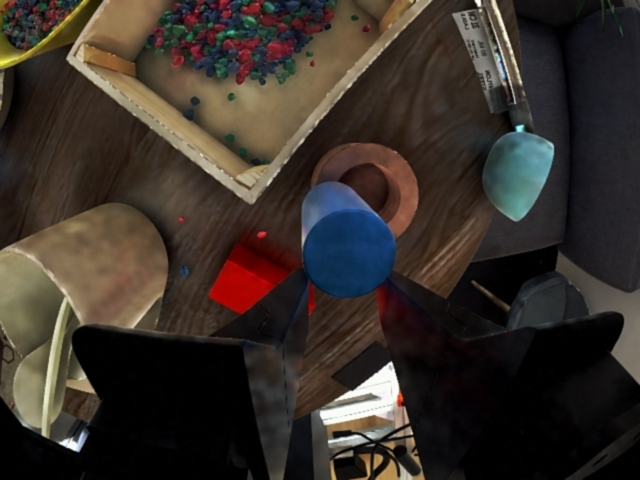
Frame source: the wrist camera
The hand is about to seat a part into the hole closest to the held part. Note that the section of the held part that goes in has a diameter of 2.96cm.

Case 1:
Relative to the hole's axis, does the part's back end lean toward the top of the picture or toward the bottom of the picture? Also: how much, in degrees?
down, 1°
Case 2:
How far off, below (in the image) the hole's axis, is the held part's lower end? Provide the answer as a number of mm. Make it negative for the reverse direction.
6
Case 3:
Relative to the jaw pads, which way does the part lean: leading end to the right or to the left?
left
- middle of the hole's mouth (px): (367, 197)
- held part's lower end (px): (331, 211)
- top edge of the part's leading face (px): (332, 181)
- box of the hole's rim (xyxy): [333, 163, 400, 230]
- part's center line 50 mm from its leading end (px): (346, 245)
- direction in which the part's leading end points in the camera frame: [-0.06, -0.32, 0.95]
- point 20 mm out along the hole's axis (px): (377, 205)
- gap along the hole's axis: 4 mm
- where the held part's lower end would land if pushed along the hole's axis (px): (331, 209)
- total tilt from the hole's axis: 1°
